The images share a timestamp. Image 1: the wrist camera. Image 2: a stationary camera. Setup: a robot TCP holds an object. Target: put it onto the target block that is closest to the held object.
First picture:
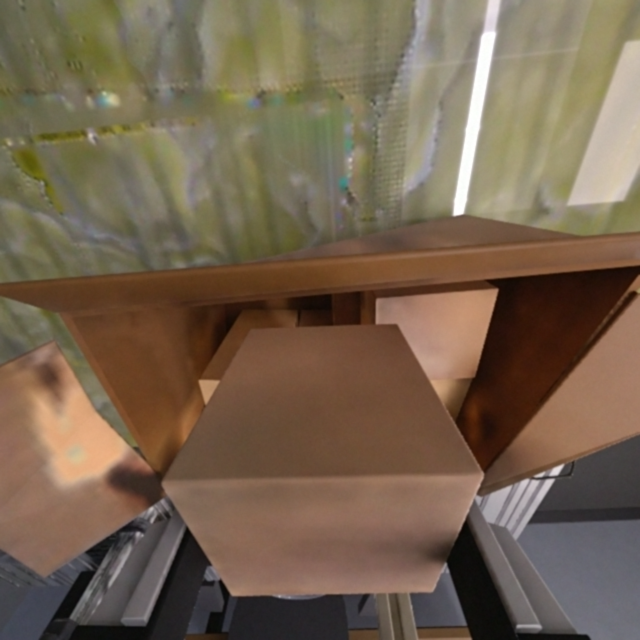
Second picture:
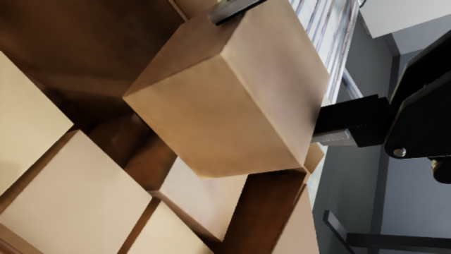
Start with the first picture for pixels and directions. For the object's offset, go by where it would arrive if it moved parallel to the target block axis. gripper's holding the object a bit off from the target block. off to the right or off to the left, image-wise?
to the left
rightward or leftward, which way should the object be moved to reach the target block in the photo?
rightward
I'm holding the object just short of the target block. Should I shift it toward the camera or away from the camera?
I should shift it away from the camera.
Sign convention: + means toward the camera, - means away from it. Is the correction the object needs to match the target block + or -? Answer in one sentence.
The correction is -.
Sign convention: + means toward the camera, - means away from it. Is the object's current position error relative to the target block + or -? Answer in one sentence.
The error is +.
